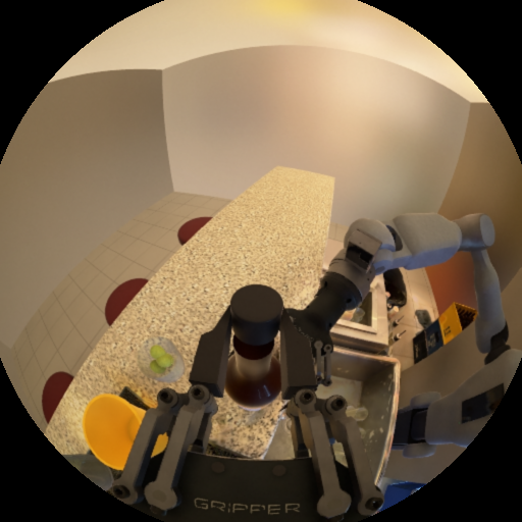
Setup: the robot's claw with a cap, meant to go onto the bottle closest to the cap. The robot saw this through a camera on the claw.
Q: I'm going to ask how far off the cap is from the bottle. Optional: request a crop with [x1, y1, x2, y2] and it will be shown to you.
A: [200, 270, 310, 380]
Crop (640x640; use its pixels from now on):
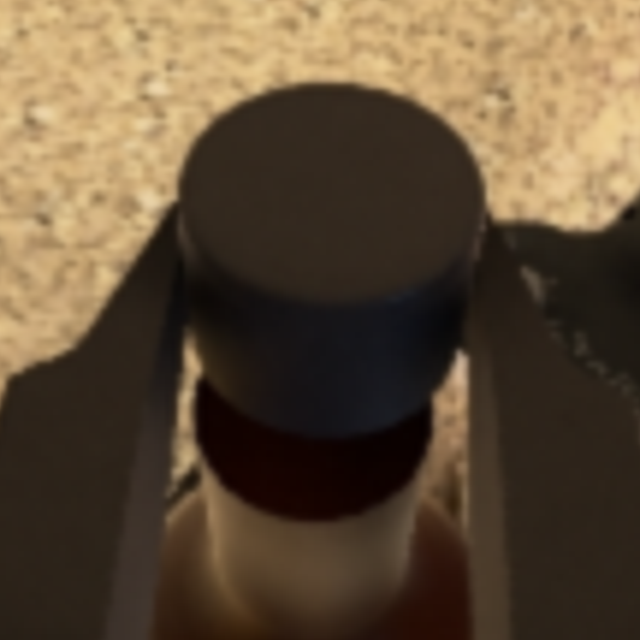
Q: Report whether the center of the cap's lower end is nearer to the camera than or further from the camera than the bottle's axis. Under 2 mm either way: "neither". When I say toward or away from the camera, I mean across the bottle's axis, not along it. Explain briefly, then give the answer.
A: Leading end at (326, 321), bottle at (313, 405)
Gap along the axis ≈ 5.5 mm
Pushed straight on, it lands at (325, 343)
Its miss has a component of 63.1 px further from the camera
Scale that way ≈ 7.66 px/mm
Offset = 63.1 / 7.66 = 8.2 mm
So: further
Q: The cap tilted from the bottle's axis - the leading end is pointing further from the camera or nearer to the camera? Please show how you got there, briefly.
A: If it were straight, the cap would be seen about 28° from end-on
It's seen about 36° from end-on
Its back end leans 36 - 28 = 8° further from the camera, so its leading end points nearer to the camera
So: nearer
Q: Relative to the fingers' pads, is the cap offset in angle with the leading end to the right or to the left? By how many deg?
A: 0°
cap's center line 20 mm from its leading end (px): (331, 205)
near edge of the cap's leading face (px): (323, 437)
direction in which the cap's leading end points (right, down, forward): [-0.04, 0.83, 0.56]
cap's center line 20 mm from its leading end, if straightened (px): (330, 229)
